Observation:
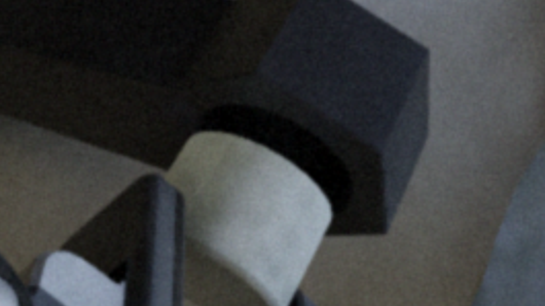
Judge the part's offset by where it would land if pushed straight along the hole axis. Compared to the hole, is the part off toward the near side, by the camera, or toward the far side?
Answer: Toward the near side, 9 mm.

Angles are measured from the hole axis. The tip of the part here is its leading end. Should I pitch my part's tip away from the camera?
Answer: Yes.

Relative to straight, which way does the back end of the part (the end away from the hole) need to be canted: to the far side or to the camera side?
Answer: Camera side
